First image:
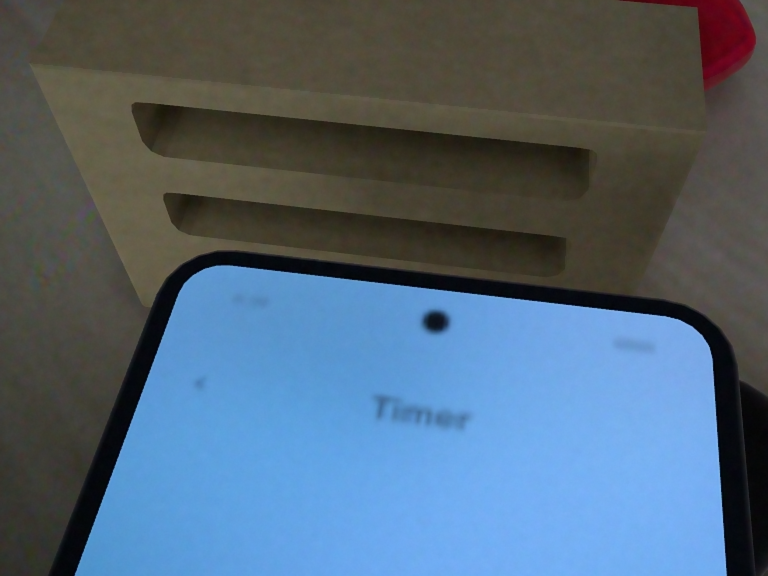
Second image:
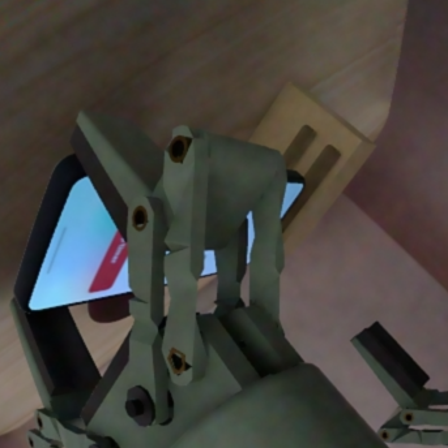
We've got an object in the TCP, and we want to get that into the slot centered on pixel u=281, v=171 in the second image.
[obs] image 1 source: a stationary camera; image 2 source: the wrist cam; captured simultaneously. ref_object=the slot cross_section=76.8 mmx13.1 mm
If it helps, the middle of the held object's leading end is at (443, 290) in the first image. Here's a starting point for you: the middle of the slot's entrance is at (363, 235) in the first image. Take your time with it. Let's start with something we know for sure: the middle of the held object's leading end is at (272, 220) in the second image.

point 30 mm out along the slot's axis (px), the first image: (334, 375)
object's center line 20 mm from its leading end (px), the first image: (423, 422)
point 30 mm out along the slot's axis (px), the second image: (256, 169)
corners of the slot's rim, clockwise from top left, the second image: (305, 122), (318, 133), (258, 217), (247, 206)
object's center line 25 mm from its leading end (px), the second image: (250, 222)
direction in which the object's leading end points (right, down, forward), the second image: [0.57, -0.02, 0.82]
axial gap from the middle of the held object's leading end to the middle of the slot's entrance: 0.0307 m
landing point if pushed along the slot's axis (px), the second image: (296, 218)
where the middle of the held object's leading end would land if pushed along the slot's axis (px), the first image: (465, 128)

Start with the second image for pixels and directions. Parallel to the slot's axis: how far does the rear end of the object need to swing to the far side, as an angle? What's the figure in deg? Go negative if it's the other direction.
2

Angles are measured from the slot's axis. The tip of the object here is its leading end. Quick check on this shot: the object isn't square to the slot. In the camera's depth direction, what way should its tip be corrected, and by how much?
Toward the camera, 2°

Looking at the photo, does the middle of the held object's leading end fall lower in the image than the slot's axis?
yes

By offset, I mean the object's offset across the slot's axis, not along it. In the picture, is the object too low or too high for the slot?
It's too low in the picture.

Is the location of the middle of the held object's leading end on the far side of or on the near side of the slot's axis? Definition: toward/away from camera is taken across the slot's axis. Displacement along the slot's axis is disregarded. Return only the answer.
near side

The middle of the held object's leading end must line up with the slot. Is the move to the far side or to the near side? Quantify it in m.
far side, 0.0131 m

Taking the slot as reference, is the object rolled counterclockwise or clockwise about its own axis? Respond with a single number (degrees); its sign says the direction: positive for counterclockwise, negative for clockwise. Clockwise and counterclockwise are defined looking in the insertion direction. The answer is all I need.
1
